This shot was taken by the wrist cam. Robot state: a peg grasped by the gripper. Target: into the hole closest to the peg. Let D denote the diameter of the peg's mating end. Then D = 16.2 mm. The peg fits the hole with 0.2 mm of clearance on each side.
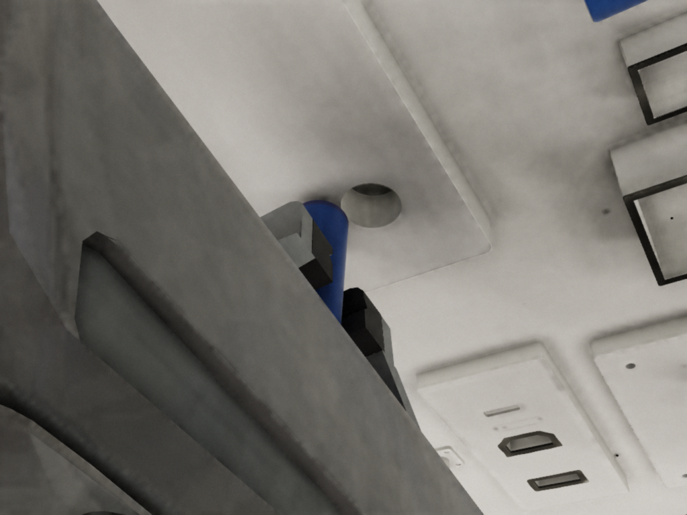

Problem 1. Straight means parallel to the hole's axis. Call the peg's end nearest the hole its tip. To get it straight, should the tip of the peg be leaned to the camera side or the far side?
Lean it 7° to the camera side.
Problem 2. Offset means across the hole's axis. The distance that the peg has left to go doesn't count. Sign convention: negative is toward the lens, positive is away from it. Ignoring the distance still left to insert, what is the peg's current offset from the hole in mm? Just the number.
4
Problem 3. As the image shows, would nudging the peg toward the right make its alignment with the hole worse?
No
